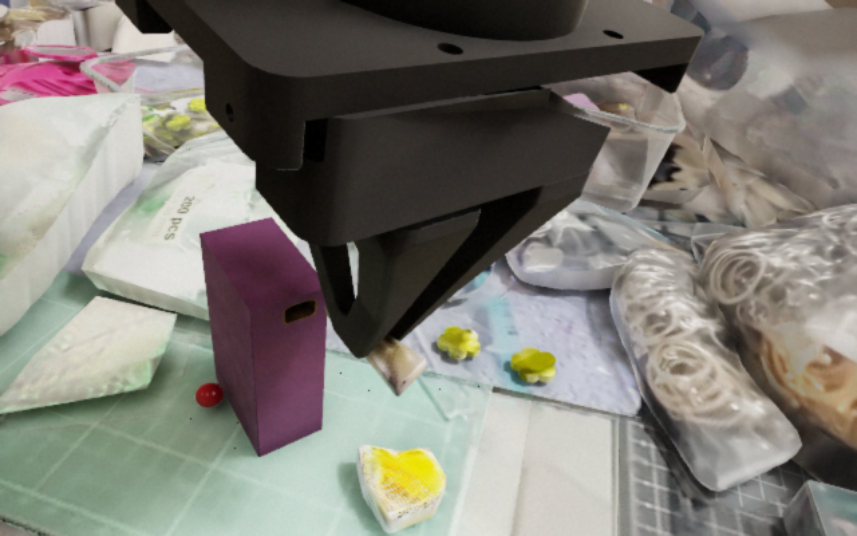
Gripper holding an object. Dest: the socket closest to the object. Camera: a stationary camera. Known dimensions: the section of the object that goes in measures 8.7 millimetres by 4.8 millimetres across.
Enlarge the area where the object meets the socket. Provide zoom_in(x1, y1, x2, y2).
zoom_in(250, 250, 400, 400)
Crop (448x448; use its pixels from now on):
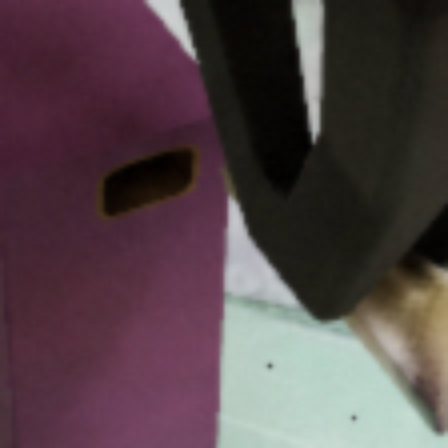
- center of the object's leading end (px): (240, 162)
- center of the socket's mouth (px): (148, 181)
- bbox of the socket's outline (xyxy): [103, 148, 194, 215]
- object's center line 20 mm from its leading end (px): (346, 259)
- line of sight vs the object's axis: 46°
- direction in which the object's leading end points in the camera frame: [-0.64, -0.45, 0.63]

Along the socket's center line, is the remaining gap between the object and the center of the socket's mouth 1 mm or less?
no
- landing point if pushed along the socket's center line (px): (218, 136)

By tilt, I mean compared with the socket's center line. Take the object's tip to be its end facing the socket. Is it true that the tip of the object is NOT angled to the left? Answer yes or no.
no

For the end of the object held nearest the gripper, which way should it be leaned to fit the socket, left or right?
left

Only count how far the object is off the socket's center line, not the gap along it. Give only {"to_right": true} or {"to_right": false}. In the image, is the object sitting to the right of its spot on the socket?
{"to_right": true}

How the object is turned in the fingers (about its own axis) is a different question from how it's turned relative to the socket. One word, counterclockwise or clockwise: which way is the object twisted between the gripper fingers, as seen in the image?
counterclockwise

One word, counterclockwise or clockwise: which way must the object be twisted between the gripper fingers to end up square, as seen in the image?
clockwise

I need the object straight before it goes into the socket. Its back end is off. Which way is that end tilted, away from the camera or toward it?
Toward the camera.

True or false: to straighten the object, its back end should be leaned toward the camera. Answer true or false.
false

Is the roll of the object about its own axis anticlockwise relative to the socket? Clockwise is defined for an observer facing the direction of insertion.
yes

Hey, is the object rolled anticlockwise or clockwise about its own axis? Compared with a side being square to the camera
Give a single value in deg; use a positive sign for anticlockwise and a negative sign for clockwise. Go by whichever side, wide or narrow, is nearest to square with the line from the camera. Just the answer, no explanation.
-23
